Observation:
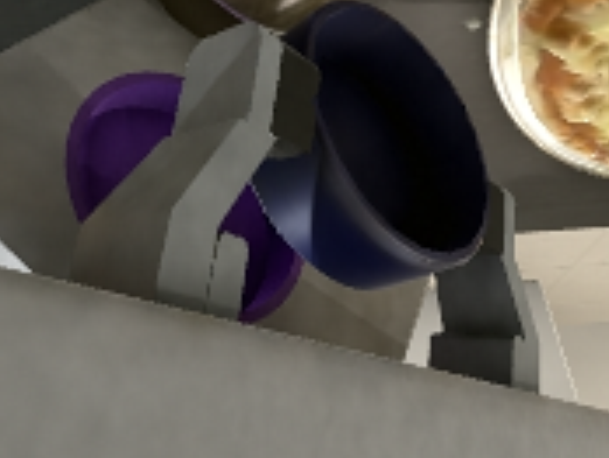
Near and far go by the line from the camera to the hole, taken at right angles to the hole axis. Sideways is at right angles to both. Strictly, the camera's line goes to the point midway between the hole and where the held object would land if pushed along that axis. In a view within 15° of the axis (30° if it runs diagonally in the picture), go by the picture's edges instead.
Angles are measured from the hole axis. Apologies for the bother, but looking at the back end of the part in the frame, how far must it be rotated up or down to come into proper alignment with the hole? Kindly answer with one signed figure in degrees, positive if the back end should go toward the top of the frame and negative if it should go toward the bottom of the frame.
+5°
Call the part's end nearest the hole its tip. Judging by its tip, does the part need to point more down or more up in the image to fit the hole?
down
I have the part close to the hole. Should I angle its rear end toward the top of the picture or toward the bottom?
Top
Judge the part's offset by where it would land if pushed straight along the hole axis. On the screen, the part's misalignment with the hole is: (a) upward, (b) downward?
(b) downward
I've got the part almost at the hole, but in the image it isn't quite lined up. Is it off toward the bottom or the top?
bottom
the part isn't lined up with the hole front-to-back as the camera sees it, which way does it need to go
forward, toward the camera
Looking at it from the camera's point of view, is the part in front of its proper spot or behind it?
behind
